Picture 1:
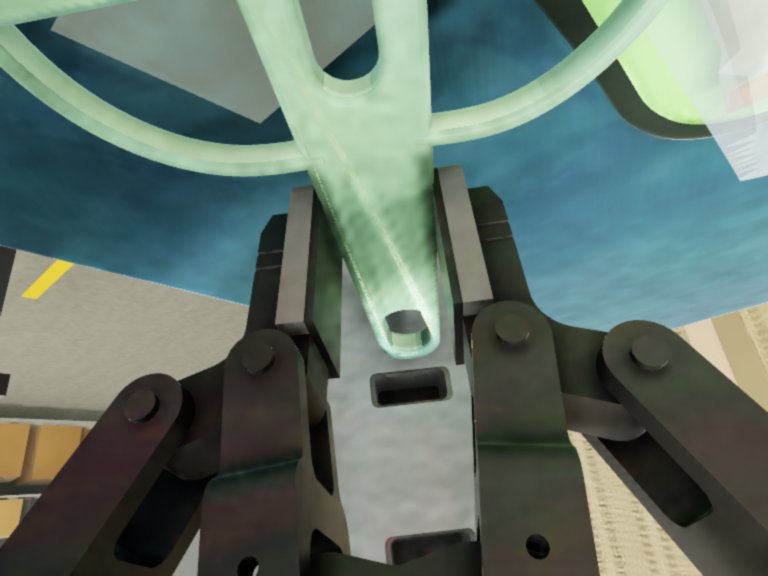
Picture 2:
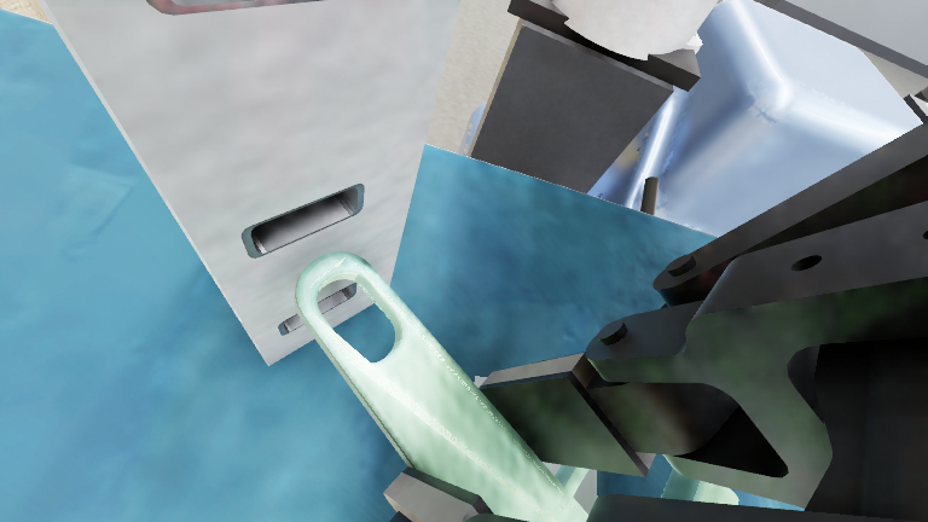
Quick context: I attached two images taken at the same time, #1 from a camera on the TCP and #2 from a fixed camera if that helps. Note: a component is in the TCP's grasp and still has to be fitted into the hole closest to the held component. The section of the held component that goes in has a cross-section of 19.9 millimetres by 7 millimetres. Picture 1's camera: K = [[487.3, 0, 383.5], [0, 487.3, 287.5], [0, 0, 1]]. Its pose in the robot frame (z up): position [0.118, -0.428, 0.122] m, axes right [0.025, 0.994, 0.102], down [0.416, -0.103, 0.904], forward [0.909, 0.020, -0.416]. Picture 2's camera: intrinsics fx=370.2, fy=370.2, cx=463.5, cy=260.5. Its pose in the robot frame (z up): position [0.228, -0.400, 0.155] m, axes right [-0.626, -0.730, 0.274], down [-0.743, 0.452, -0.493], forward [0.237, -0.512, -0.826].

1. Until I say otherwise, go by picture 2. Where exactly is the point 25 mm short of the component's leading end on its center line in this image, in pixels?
[382, 350]

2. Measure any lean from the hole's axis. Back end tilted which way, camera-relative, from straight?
Away from the camera.

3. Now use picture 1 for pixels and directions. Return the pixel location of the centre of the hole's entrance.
[410, 386]

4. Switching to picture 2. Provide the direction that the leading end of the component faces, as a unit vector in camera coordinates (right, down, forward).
[-0.60, -0.80, 0.00]

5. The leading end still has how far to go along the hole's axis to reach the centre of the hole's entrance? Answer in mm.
3.5 mm

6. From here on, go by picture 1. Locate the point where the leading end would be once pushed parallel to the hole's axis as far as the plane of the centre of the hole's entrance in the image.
[410, 353]

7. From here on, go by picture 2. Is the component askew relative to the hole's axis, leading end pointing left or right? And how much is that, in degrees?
1.1 degrees left

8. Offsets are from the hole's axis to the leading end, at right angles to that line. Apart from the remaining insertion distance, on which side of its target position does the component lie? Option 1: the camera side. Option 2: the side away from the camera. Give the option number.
2

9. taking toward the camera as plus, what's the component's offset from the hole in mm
-10.1 mm

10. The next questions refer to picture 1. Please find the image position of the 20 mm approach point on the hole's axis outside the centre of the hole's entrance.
[412, 370]

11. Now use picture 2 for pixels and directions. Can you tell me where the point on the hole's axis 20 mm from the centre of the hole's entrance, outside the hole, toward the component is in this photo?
[364, 294]

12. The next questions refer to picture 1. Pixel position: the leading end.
[410, 350]

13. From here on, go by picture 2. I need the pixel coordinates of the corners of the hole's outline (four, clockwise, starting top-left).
[248, 229], [358, 185], [356, 212], [258, 256]

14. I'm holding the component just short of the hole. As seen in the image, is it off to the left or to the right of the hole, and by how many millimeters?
To the left, 3.9 mm

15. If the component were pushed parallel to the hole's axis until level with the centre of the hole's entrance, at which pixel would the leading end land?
[307, 249]

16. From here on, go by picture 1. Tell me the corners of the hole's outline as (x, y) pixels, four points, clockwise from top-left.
[374, 375], [443, 368], [448, 397], [377, 405]

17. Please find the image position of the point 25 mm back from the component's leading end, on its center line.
[403, 305]

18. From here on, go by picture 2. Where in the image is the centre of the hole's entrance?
[309, 220]

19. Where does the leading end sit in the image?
[315, 261]

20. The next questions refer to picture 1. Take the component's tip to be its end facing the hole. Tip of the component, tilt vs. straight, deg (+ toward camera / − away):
12.1°
